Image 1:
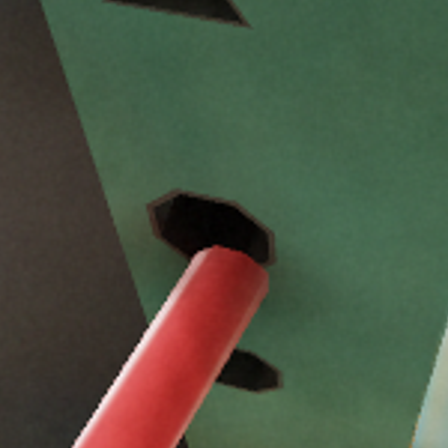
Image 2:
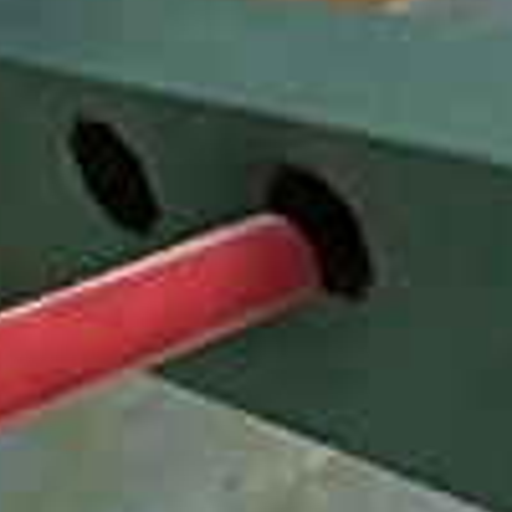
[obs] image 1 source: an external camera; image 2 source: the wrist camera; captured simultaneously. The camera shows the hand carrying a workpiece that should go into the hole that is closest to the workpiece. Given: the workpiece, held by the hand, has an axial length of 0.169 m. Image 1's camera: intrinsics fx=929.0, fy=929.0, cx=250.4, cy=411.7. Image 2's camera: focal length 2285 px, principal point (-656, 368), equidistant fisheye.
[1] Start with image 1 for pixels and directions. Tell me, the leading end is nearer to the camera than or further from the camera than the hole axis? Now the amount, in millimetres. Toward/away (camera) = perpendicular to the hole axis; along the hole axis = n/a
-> Further, 4 mm

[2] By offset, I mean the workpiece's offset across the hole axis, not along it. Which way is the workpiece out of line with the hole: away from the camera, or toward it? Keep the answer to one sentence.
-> It is out of line away from the camera.

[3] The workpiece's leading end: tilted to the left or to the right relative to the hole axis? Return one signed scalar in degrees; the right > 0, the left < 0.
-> 8

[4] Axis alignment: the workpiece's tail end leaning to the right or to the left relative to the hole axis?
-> Left
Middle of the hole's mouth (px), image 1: (212, 234)
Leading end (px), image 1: (234, 268)
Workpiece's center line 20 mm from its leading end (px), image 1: (156, 416)
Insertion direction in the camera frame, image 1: [0.27, -0.89, 0.35]
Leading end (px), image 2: (289, 254)
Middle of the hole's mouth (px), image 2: (319, 232)
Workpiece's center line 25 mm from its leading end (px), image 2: (79, 355)
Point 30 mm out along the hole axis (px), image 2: (70, 399)
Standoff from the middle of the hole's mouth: 1 mm
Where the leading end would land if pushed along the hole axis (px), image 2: (298, 248)
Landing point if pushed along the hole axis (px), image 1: (237, 260)
